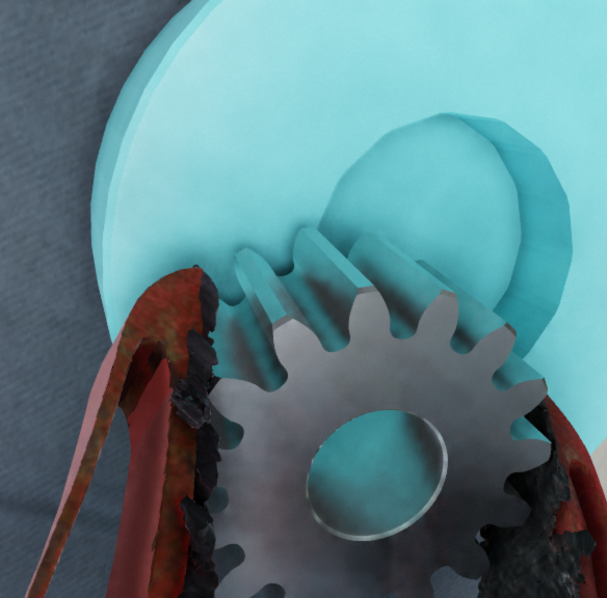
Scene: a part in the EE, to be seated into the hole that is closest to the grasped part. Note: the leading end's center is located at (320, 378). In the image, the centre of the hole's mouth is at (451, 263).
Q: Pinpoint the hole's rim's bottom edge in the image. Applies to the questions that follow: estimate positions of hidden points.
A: (448, 399)
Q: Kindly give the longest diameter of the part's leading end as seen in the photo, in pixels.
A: 316 px
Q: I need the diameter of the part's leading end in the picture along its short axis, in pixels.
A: 274 px
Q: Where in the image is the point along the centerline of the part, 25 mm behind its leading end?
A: (377, 474)
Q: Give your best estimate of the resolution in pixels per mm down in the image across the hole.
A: 6.5
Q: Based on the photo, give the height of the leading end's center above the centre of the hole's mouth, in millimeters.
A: 6.4 mm
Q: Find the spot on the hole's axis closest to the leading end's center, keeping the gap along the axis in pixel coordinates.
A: (472, 273)
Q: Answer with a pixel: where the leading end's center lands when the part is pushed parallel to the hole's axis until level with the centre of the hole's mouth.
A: (305, 362)
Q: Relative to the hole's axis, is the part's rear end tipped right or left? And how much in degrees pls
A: left, 4 deg
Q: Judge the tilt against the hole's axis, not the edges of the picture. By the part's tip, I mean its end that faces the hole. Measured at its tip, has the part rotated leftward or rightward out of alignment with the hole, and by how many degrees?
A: Rightward, 4°
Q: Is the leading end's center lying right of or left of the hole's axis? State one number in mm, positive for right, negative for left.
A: -23.2
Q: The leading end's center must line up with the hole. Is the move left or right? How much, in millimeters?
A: right, 23.2 mm
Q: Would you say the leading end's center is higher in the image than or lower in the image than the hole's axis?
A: lower
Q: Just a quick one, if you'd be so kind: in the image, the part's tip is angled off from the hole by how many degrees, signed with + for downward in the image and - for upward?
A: -3°
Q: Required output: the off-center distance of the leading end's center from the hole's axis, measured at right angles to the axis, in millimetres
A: 26.2 mm
